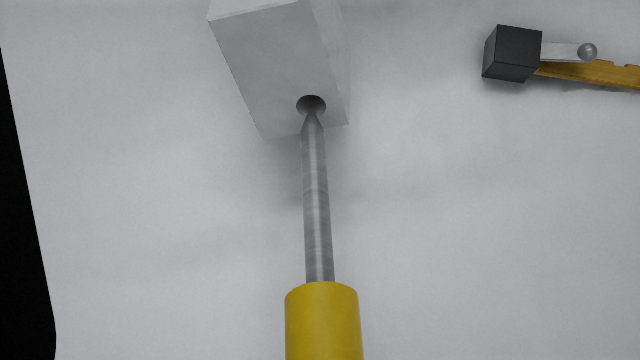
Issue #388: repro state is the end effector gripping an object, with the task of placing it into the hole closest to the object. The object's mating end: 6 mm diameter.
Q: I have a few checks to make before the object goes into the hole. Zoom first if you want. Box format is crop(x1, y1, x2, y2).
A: crop(260, 70, 390, 200)
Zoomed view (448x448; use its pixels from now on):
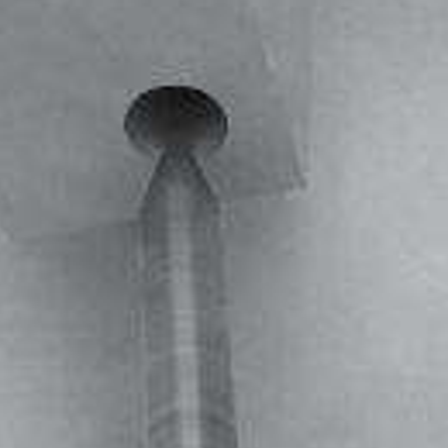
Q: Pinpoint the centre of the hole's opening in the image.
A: [176, 125]
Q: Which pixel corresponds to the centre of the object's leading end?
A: [176, 158]
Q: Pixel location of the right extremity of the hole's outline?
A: [228, 129]
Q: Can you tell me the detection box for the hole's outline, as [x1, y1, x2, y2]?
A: [124, 85, 228, 165]
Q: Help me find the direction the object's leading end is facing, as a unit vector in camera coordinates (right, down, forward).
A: [-0.05, -0.78, 0.62]
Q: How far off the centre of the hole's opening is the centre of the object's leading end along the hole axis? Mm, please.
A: 1.7 mm
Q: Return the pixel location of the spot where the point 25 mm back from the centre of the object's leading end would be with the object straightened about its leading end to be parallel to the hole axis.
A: [158, 413]
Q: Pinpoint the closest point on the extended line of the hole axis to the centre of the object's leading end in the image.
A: [174, 141]
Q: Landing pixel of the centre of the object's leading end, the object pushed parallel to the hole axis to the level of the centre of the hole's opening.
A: [177, 142]
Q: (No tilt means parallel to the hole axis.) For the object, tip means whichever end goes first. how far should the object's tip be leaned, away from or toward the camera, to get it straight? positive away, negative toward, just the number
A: +5°
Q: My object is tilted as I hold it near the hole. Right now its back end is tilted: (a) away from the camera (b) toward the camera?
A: a
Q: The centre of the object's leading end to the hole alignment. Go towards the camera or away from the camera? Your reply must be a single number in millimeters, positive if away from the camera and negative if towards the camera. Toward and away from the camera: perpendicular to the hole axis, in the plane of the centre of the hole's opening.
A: -1.6
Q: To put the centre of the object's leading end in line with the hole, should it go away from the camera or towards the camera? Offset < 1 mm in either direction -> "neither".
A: towards
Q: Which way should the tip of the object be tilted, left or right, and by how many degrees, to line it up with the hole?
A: Right, 5 degrees
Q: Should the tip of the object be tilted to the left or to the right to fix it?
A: The tip should be tilted to the right.
